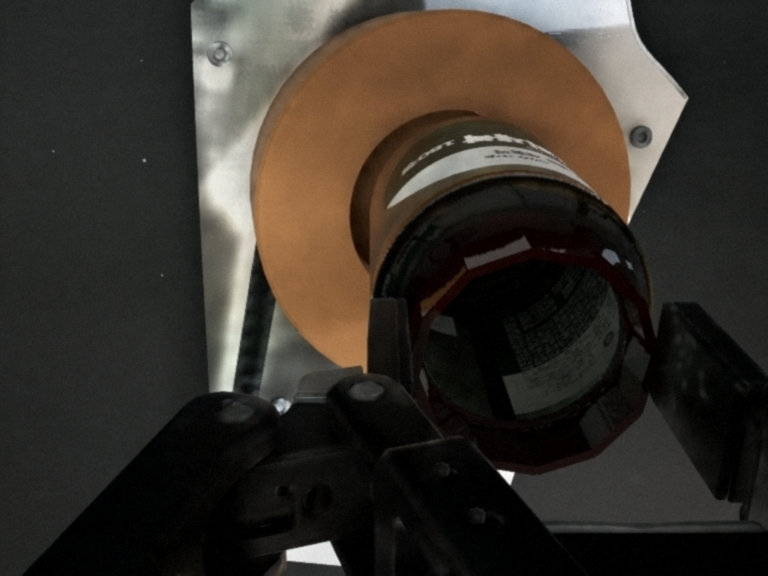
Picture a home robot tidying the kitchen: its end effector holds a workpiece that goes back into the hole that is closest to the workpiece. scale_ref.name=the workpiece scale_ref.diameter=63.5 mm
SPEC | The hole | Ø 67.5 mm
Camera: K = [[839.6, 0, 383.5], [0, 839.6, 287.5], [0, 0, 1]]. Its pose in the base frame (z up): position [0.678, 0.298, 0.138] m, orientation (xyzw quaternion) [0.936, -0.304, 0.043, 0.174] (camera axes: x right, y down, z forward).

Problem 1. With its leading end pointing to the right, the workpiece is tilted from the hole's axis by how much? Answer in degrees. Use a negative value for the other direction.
10
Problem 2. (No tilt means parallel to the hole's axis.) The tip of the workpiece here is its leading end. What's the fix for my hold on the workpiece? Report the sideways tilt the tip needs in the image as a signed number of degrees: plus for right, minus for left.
-10°
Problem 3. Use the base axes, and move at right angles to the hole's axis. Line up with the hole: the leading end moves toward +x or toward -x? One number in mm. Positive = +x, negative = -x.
-3.9
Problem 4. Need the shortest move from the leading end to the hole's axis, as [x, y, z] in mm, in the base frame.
[-3.9, 0.2, 0.0]
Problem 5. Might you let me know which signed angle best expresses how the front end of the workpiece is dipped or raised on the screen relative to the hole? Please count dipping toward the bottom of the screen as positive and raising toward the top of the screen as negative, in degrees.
-3°
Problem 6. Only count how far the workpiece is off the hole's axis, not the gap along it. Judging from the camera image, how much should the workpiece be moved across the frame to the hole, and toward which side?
3.3 mm toward the left
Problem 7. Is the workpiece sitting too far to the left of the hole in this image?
No
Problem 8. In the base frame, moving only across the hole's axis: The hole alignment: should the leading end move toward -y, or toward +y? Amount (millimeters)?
+y, 0.2 mm
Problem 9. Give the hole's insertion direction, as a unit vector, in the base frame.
[0.00, 0.00, -1.00]
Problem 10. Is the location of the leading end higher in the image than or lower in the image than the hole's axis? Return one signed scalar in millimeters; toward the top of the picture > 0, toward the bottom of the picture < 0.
2.0
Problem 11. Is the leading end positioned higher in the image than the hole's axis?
yes
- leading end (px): (468, 213)
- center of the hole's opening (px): (450, 213)
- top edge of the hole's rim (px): (453, 109)
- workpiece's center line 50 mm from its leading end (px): (490, 263)
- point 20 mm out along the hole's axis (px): (467, 227)
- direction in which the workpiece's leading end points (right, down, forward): [-0.02, -0.35, 0.94]
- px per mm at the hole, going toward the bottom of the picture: 3.0
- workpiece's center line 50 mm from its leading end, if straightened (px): (522, 254)
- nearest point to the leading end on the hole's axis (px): (458, 220)
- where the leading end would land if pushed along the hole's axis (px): (460, 207)
